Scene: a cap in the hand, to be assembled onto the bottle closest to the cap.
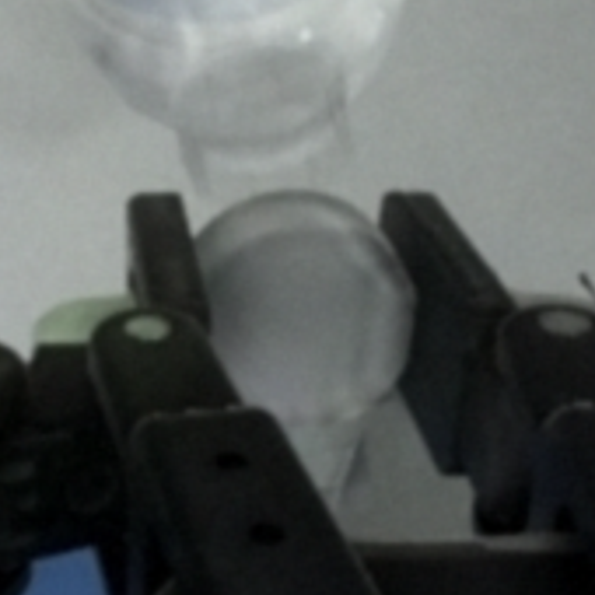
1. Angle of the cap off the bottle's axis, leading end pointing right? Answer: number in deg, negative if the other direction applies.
-6
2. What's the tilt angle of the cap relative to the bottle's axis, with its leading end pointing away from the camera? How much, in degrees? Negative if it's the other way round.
24
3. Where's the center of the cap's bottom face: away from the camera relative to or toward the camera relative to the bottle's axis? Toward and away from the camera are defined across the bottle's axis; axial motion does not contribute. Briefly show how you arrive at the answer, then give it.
Leading end at (283, 290), bottle at (268, 156)
Gap along the axis ≈ 20.2 mm
Pushed straight on, it lands at (264, 179)
Its miss has a component of 21.9 px away from the camera
Scale that way ≈ 4.86 px/mm
Offset = 21.9 / 4.86 = 4.5 mm
So: Away
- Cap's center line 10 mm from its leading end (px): (297, 326)
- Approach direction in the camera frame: [-0.02, -0.77, 0.64]
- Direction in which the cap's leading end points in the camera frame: [-0.01, -0.42, 0.91]
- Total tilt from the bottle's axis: 25°
